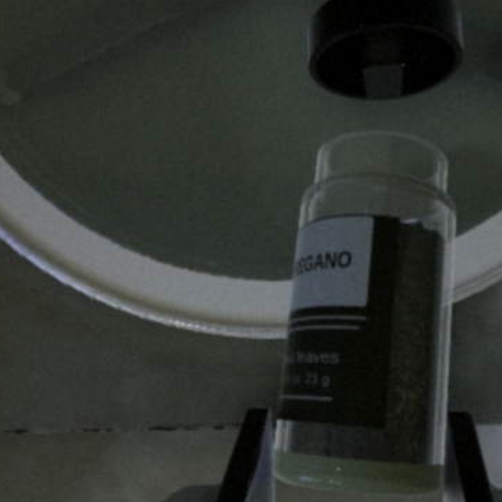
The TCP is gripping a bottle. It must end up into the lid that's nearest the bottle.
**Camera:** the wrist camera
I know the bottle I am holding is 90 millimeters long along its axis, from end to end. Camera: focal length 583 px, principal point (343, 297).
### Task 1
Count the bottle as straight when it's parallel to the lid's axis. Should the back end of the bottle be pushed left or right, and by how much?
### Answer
Right, 7°
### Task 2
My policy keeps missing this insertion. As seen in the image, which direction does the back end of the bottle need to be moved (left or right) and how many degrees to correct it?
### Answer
Right, 7 degrees
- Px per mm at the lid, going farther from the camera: 1.7
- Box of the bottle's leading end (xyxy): [317, 130, 447, 189]
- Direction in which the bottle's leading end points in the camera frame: [0.09, -0.97, 0.22]
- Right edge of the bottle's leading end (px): (447, 165)
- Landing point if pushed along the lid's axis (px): (377, 71)
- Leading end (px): (382, 162)
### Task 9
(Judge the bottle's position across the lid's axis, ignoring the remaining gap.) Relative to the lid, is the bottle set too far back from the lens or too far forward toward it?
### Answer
Too far back from the lens, 2.1 mm.
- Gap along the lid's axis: 28.0 mm
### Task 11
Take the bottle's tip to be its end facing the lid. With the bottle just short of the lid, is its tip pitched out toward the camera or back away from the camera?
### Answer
Back away from the camera
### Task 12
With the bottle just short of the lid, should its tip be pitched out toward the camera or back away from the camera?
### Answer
Out toward the camera
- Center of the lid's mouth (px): (385, 66)
